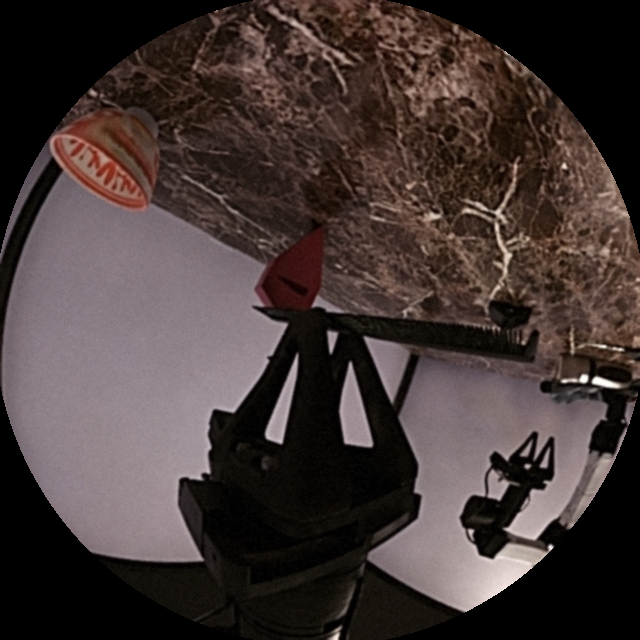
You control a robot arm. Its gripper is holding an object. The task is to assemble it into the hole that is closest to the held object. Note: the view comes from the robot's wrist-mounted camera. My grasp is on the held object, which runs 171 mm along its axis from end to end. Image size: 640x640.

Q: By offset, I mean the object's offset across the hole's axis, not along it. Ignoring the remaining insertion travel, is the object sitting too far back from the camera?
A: No.
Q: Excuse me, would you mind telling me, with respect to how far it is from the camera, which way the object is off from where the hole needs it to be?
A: Too near the camera
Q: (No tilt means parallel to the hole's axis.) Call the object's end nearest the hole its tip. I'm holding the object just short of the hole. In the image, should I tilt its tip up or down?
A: Down
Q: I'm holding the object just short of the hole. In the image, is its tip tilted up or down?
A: Up
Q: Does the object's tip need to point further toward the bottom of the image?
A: Yes
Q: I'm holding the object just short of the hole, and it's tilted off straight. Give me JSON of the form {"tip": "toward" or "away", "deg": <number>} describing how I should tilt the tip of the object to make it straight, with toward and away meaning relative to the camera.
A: {"tip": "away", "deg": 9}
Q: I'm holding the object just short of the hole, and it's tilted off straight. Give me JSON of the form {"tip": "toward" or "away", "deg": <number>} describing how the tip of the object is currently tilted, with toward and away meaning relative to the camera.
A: {"tip": "toward", "deg": 9}
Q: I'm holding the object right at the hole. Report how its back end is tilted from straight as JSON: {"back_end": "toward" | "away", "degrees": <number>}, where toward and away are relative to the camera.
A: {"back_end": "away", "degrees": 9}
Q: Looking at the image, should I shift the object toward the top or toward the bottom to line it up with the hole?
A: Shift it toward the top of the image.
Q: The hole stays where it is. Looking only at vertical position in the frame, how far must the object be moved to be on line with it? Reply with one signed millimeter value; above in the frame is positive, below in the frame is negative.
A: +19 mm
